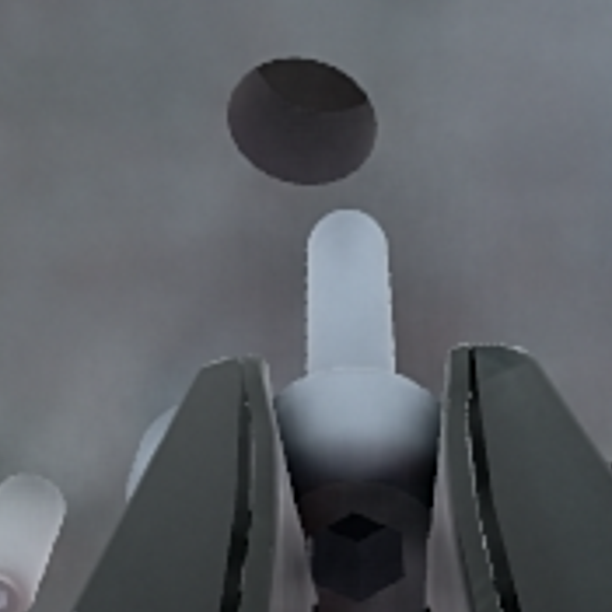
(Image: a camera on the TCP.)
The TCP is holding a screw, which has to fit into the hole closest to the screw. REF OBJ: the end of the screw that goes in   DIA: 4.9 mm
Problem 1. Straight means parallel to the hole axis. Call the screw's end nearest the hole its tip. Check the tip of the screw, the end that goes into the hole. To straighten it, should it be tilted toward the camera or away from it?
Toward the camera
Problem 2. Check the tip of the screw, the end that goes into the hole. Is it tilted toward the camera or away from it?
Away from it
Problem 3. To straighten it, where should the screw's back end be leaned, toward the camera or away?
It should be leaned away from the camera.
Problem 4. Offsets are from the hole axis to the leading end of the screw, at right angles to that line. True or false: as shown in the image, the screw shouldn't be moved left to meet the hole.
False
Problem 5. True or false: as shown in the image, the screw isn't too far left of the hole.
True
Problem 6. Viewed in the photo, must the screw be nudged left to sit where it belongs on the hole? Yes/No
Yes
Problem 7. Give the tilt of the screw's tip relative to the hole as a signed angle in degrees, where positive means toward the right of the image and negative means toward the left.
-6.7°
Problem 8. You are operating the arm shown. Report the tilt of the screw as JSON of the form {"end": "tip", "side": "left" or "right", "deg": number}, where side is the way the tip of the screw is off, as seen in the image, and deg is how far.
{"end": "tip", "side": "left", "deg": 6.7}
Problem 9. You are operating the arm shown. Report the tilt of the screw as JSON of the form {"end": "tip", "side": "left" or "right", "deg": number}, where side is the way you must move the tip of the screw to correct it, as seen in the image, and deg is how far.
{"end": "tip", "side": "right", "deg": 6.7}
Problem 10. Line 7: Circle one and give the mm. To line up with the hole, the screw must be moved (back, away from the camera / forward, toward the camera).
Forward, toward the camera, 1.9 mm
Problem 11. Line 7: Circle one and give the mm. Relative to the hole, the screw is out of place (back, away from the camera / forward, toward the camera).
Back, away from the camera, 1.9 mm
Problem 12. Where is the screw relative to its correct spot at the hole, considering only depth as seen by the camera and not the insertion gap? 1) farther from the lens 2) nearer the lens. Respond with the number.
1
